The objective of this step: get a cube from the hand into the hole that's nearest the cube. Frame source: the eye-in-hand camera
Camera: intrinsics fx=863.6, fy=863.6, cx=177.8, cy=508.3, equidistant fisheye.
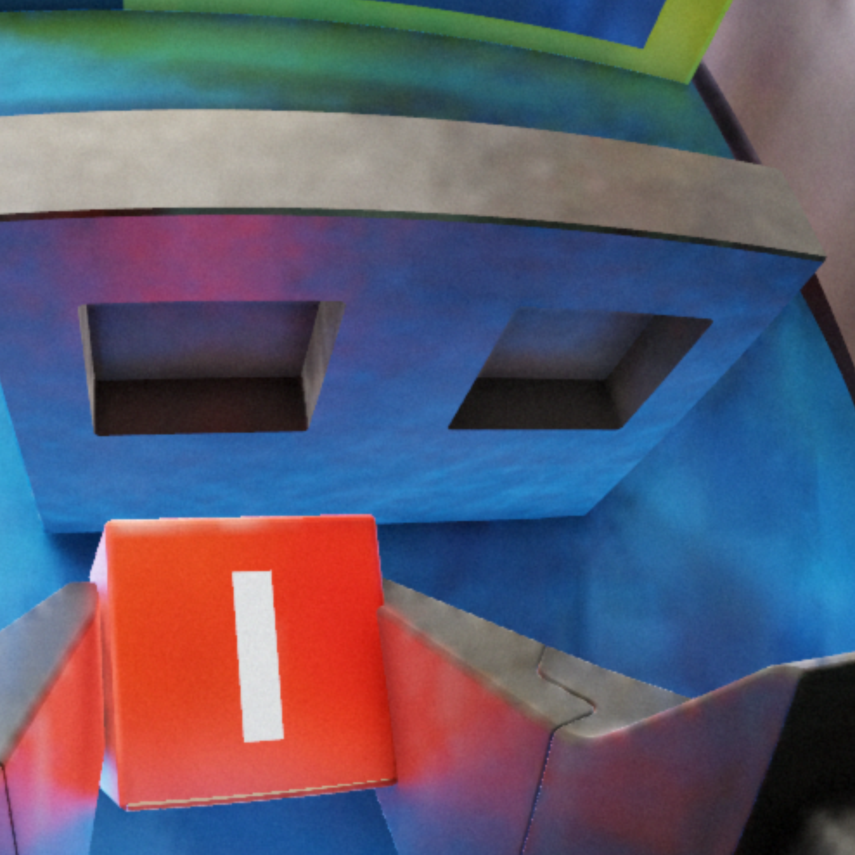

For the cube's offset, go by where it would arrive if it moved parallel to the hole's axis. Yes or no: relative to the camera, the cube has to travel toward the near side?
No
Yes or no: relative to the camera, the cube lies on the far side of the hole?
No
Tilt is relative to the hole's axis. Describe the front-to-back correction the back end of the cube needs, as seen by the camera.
Leaning toward the camera
